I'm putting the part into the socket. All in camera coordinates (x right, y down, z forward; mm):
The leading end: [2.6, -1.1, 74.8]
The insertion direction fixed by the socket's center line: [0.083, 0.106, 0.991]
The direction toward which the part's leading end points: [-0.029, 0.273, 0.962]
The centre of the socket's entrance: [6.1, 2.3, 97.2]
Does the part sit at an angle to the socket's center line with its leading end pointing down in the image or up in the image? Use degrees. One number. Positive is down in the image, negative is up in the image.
+10
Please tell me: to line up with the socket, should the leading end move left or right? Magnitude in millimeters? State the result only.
Right, 1.6 mm
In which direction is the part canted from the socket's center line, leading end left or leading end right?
Left
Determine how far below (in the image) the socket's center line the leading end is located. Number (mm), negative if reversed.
-0.9
